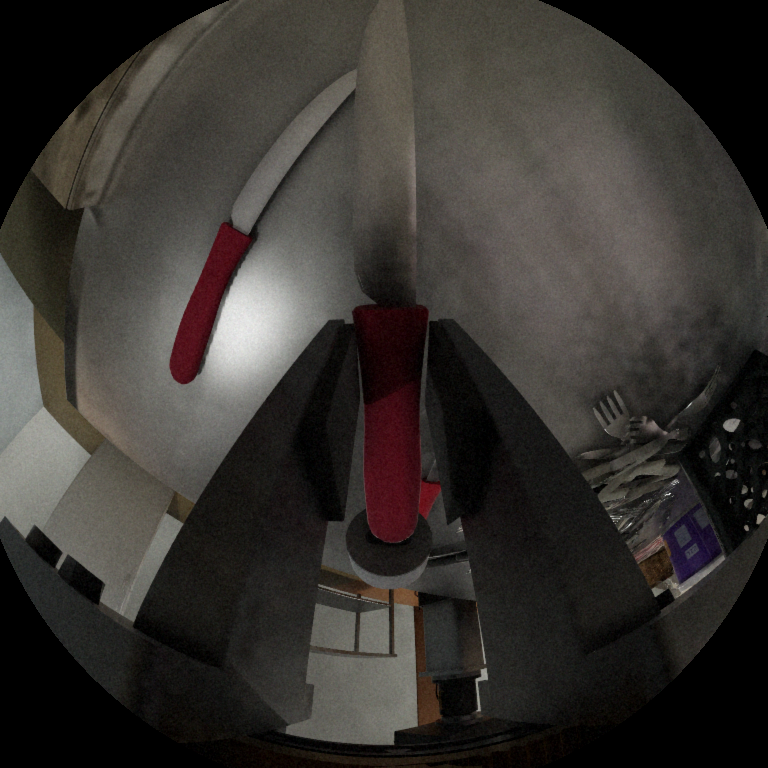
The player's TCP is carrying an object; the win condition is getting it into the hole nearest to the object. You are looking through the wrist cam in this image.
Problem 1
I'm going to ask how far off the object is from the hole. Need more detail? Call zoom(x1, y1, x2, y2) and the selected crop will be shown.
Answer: zoom(310, 430, 480, 600)
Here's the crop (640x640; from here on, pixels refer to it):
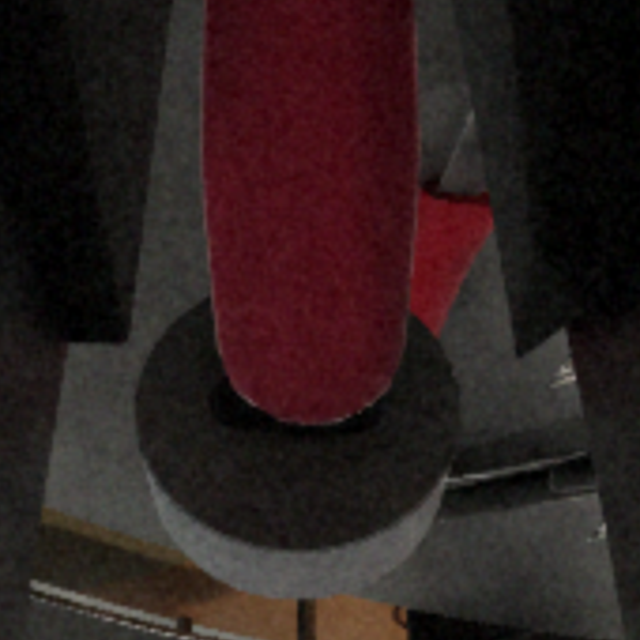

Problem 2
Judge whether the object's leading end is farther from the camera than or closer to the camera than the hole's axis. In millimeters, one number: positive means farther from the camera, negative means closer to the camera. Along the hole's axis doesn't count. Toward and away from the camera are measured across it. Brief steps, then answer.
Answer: Leading end at (310, 407), hole at (298, 403)
Gap along the axis ≈ 4.3 mm
Pushed straight in, it lands at (310, 421)
Its miss has a component of 18.6 px closer to the camera
Scale that way ≈ 7.0 px/mm
Offset = 18.6 / 7.0 = 2.7 mm
Answer: -2.7

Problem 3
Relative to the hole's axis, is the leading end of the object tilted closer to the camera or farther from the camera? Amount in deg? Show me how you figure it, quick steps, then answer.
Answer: Leading end at (310, 407)
50 mm back along its center line: (311, 122)
If it were straight, that would be at (316, 146)
The difference has a component of 24.0 px farther from the camera
At about 8.82 px/mm, that's 24.0 / 8.82 = 2.7 mm
Its back end leans asin(2.7 / 50) = 3° that way, so its leading end points closer to the camera
Answer: Closer, 3 deg

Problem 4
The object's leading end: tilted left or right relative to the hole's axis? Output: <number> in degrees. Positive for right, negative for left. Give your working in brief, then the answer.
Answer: Leading end at (310, 407)
50 mm back along its center line: (311, 122)
If it were straight, that would be at (316, 146)
The difference has a component of 4.5 px left
At about 11.79 px/mm, that's 4.5 / 11.79 = 0.4 mm
Its back end leans asin(0.4 / 50) = 0° that way
Answer: 0
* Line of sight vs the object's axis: 29 deg
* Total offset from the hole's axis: 3.1 mm
